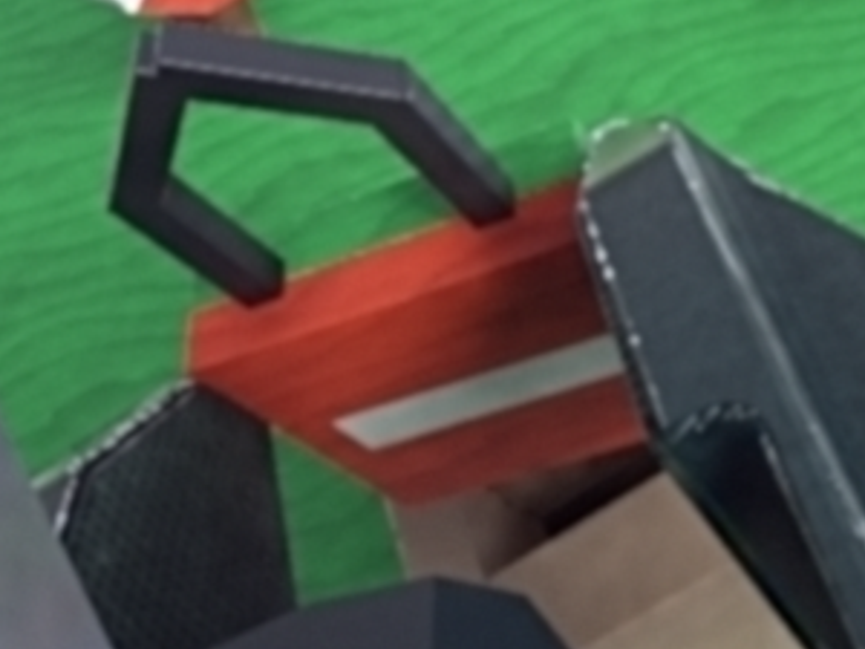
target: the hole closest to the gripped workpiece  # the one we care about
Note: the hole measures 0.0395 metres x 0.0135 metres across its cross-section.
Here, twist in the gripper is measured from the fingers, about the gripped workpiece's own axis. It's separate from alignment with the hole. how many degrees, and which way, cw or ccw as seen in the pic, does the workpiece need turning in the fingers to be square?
12° ccw
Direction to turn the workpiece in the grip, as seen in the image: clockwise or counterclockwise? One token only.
counterclockwise
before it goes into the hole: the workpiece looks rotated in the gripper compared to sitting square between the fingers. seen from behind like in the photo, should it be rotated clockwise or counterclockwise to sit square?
counterclockwise
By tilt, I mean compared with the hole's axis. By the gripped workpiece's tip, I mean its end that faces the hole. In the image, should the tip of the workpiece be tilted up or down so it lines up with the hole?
up
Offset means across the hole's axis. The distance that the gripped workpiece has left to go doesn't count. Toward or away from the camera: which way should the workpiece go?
Away from the camera
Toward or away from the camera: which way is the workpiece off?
Toward the camera
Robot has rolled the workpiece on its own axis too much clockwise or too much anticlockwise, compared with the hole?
clockwise
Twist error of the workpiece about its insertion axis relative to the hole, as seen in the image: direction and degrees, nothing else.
clockwise 14°
